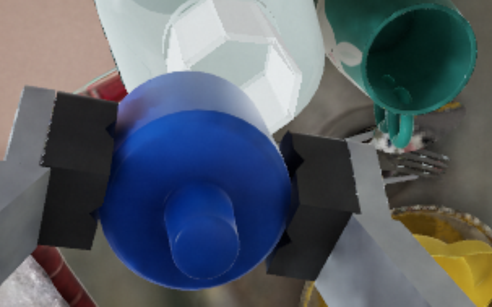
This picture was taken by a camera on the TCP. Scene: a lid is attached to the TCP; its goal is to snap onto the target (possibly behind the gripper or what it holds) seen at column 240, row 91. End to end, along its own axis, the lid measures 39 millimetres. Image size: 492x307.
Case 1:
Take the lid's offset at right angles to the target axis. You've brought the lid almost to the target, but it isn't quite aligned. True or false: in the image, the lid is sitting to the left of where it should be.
True

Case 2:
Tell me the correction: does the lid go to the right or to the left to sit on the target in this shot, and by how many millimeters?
To the right, 12.2 millimeters

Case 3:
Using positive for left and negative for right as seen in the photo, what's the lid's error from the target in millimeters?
+12.2 mm

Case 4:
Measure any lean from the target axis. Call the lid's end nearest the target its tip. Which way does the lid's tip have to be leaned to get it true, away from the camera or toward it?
Toward

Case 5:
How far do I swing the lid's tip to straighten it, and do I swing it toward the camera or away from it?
9°, toward the camera

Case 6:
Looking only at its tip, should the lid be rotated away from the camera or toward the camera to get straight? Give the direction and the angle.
Toward the camera, 9°

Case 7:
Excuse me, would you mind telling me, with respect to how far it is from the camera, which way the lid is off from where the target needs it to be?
Too far from the camera

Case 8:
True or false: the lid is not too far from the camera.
False
